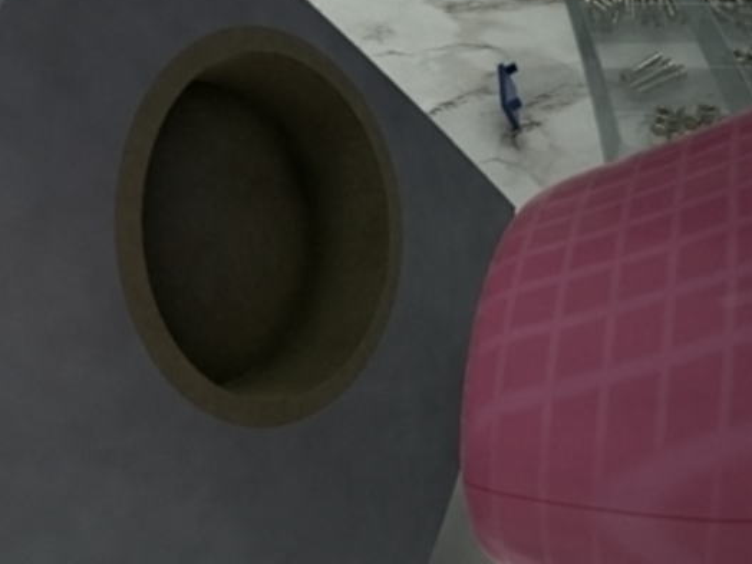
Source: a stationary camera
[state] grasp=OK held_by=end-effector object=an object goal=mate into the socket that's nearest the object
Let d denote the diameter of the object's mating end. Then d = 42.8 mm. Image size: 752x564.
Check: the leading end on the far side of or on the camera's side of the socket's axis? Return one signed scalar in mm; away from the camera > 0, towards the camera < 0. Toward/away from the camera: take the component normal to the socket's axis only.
10.1
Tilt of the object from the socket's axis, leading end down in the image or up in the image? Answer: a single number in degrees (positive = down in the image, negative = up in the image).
-1
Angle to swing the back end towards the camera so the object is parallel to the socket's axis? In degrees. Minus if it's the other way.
1
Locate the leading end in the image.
[537, 378]
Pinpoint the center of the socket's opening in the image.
[286, 222]
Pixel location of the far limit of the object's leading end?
[594, 355]
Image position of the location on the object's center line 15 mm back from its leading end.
[672, 371]
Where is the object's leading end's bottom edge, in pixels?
[518, 551]
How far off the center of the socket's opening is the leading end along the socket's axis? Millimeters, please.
28.6 mm
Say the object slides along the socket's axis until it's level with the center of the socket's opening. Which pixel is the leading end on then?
[335, 374]
